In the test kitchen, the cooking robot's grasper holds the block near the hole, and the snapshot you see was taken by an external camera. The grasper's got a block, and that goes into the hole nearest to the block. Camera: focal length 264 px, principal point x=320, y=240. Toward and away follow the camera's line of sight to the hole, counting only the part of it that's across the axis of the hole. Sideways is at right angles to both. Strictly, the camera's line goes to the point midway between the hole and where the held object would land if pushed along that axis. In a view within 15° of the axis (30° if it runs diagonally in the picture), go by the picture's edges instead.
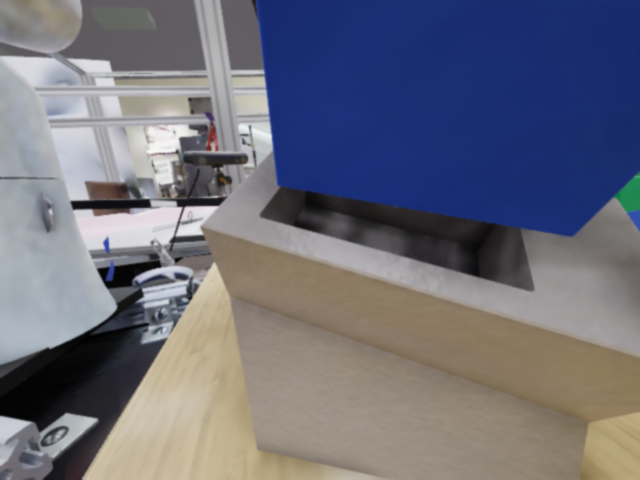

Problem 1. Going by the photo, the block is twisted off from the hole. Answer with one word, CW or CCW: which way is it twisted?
CCW

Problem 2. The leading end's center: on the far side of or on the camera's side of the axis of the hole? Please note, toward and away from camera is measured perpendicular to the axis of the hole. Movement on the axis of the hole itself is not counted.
Far side

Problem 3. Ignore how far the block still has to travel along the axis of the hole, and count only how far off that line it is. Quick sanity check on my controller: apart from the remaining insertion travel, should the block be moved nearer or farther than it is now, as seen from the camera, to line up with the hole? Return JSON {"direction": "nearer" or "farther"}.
{"direction": "nearer"}

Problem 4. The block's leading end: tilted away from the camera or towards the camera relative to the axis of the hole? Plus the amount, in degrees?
Towards, 1°

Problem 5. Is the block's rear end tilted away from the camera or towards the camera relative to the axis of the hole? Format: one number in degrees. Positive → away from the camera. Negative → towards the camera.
1

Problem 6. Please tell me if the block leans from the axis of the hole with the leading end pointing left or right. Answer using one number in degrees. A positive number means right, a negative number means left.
1

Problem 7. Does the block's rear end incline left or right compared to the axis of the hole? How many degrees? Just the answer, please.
Left, 1°

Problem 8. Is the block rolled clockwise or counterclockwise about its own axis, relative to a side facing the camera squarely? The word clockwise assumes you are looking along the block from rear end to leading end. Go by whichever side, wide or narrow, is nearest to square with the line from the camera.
Counterclockwise

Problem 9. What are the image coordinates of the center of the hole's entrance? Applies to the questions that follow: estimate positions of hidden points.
x=392, y=207

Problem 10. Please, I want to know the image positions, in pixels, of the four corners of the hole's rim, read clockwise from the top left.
x=305, y=154, x=513, y=199, x=535, y=293, x=257, y=216

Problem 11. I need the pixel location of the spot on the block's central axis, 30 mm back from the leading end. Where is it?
x=460, y=22

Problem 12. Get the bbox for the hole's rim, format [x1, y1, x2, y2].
[257, 154, 535, 293]

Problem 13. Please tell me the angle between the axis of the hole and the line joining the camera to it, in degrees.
52°

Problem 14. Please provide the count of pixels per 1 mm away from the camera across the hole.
2.2

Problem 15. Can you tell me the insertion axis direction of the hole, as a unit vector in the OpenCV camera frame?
[-0.03, 0.68, 0.74]

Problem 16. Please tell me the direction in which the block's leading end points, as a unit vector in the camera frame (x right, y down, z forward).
[-0.02, 0.69, 0.72]

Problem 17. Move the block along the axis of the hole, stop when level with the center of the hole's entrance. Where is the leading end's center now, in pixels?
x=403, y=202

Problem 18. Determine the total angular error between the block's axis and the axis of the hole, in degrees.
1°
